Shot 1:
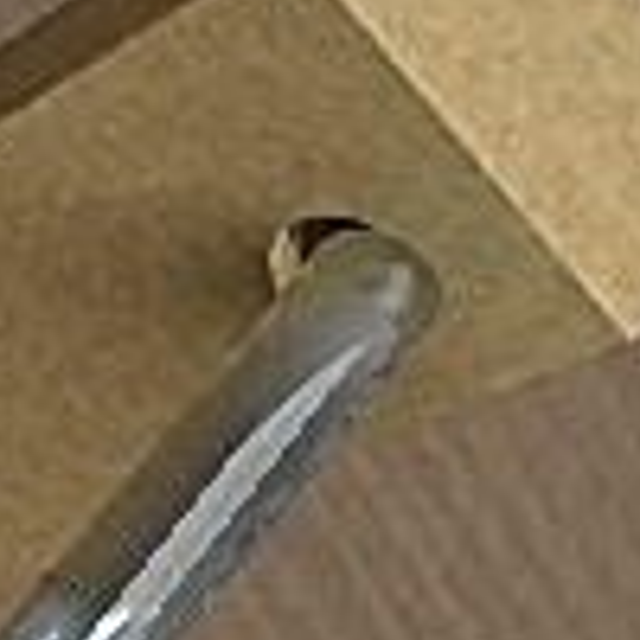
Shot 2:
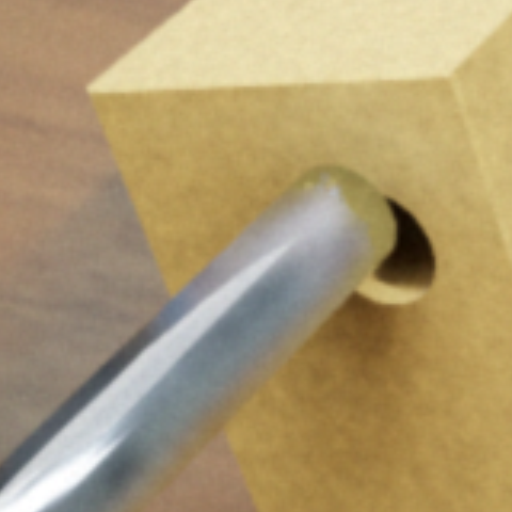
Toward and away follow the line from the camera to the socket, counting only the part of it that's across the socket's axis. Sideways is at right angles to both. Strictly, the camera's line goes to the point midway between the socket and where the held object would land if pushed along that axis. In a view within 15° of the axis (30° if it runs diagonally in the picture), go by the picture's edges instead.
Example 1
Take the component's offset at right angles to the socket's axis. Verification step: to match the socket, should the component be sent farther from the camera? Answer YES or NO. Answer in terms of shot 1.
YES

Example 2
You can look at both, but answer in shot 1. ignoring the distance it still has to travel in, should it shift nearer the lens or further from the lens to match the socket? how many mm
further from the lens, 3.6 mm

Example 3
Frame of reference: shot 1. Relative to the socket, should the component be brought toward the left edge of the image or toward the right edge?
It should be brought toward the left edge.

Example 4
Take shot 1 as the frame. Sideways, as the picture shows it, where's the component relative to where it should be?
Too far right
